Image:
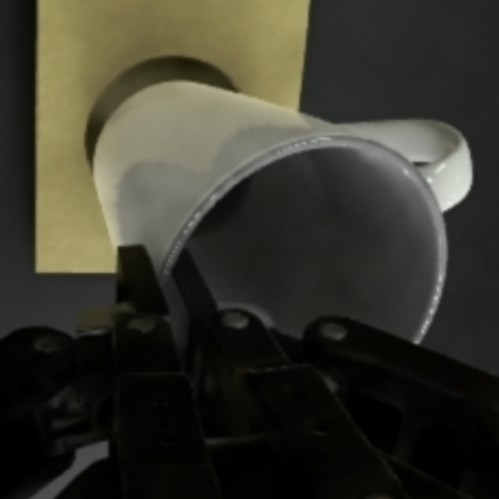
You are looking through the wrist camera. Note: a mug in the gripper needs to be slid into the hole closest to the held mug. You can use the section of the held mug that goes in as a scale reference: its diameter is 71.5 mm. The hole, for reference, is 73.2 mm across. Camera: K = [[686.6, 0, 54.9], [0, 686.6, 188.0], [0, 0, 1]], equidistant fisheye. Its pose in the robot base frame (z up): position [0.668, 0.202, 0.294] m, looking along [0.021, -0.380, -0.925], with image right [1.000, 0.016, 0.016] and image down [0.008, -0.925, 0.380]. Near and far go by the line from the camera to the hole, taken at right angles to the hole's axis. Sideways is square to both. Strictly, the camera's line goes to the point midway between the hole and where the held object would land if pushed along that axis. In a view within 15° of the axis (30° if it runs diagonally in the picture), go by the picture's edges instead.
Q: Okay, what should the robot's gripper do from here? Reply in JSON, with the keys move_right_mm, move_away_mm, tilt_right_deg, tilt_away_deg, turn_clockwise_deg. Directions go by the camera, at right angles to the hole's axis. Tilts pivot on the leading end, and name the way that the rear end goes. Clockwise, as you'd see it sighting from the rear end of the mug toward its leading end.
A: {"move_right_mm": 2.9, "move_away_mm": -5.5, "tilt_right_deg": -7, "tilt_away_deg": 1, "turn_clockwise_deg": 0}

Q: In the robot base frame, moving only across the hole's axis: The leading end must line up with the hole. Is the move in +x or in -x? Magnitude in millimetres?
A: 0 mm

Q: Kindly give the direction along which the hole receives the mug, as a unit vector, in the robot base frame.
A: [0.00, 0.00, -1.00]

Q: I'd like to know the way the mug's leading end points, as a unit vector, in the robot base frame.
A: [-0.09, -0.08, -0.99]

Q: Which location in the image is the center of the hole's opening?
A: (171, 140)

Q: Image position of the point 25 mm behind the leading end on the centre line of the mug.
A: (192, 180)

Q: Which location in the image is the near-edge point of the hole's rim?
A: (131, 66)

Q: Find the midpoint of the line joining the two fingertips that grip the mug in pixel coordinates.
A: (147, 285)

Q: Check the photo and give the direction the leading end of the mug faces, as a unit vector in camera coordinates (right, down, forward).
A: [-0.11, -0.31, 0.95]

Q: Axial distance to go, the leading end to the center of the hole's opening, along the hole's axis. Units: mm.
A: Hard to tell at this size: roughly 0 to 26 mm. A closer look would settle it.

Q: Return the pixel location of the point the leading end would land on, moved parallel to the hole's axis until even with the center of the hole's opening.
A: (170, 154)

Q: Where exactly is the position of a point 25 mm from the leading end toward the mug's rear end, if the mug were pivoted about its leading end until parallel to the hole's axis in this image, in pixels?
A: (186, 185)
